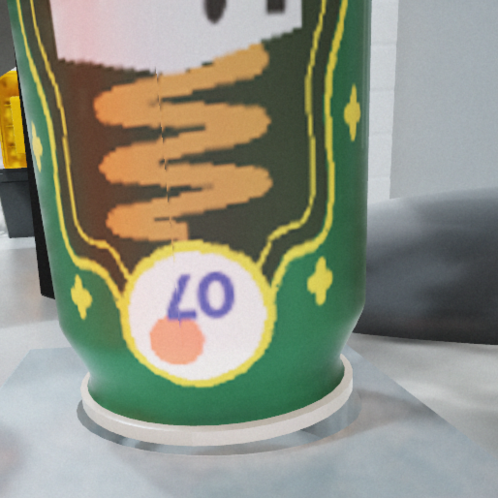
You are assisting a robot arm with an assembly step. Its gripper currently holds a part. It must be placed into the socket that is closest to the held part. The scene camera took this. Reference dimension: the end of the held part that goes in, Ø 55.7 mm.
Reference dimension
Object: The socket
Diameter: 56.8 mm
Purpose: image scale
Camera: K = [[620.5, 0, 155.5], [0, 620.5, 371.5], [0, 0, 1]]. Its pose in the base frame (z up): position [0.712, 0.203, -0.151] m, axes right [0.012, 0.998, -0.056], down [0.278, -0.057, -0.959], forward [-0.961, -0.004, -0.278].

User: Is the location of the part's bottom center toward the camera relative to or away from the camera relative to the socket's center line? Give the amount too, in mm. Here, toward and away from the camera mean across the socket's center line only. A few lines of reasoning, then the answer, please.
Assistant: Bottom at x=214, y=384, socket at x=215, y=398
Gap along the axis ≈ 3.9 mm
Pushed straight in, it lands at x=214, y=402
Its miss has a component of 4.1 px toward the camera
Scale that way ≈ 1.61 px/mm
Offset = 4.1 / 1.61 = 2.5 mm
So: 2.5 mm toward
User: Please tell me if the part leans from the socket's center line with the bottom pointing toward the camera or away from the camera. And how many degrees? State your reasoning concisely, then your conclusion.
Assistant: If it were straight, the part would be seen about 72° from end-on
It's seen about 68° from end-on
Its back end leans 72 - 68 = 4° toward the camera, so its bottom points away from the camera
So: 4° away
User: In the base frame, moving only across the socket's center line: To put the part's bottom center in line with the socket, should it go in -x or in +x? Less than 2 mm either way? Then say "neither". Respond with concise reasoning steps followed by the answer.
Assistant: Move right ≈ 0.3 mm, along [0.09, 1.00, 0.00]
Move away from the camera ≈ 2.6 mm, along [-1.00, 0.09, 0.00]
x: 0.3 × 0.09 + 2.6 × -1.0 = -2.6 mm
So: -x
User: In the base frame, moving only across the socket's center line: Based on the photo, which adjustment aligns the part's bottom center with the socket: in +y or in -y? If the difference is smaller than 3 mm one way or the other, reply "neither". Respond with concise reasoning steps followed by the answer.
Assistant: Move right ≈ 0.3 mm, along [0.09, 1.00, 0.00]
Move away from the camera ≈ 2.6 mm, along [-1.00, 0.09, 0.00]
y: 0.3 × 1.0 + 2.6 × 0.09 = 0.5 mm
So: neither
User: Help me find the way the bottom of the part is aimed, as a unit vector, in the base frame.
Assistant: [-0.08, 0.04, -1.00]
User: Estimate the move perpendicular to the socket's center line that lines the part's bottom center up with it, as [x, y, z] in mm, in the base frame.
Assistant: [-2.5, 0.5, 0.0]
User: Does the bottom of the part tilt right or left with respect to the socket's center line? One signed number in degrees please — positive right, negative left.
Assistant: 2
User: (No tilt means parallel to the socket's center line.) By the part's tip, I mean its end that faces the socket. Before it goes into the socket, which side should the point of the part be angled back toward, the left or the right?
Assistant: It should be angled back toward the left.
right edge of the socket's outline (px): x=358, y=394
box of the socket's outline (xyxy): [76, 361, 360, 455]
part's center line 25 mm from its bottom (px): x=205, y=259
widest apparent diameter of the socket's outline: 284 px
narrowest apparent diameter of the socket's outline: 94 px
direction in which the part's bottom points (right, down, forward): [0.10, 0.93, 0.36]
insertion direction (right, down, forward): [0.06, 0.96, 0.28]
